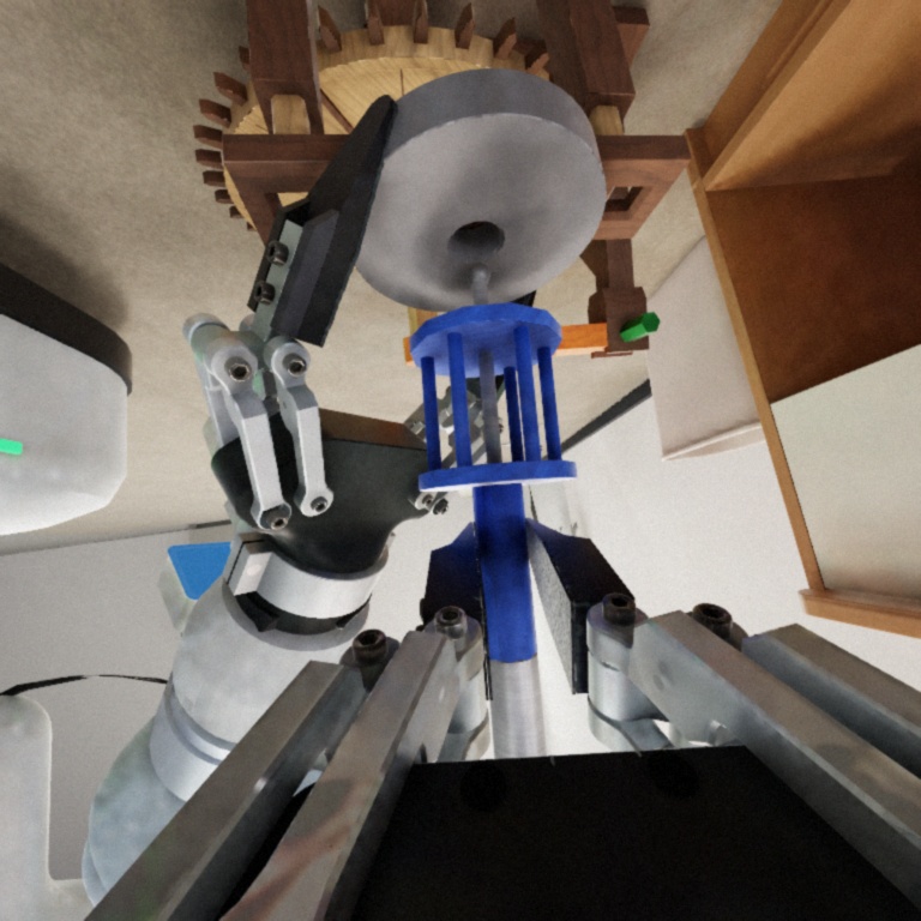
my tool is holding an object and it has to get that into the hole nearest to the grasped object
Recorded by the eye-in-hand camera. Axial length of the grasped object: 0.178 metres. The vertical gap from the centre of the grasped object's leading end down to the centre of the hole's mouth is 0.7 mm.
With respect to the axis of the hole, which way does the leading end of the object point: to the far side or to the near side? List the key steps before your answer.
If it were straight, the object would be seen about 54° from end-on
It's seen about 58° from end-on
Its tail end leans 58 - 54 = 4° to the far side, so its leading end points to the near side
Final answer: near side

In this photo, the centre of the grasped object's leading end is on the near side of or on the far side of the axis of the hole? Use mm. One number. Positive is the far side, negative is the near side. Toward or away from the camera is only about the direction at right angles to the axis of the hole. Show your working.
Leading end at (477, 264), hole at (476, 243)
Gap along the axis ≈ 0.7 mm
Pushed straight in, it lands at (477, 262)
Its miss has a component of 18.7 px to the far side
Scale that way ≈ 2.02 px/mm
Offset = 18.7 / 2.02 = 9.3 mm
Final answer: 9.3

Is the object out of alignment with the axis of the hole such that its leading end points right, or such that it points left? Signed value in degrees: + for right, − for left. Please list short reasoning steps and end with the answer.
Leading end at (477, 264)
50 mm back along its center line: (489, 406)
If it were straight, that would be at (500, 402)
The difference has a component of 11.6 px left
At about 3.09 px/mm, that's 11.6 / 3.09 = 3.8 mm
Its tail end leans asin(3.8 / 50) = 4° that way, so its leading end points right
Final answer: 4

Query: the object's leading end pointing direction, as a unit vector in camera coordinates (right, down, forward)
[-0.08, -0.99, 0.11]

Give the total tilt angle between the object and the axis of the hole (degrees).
6
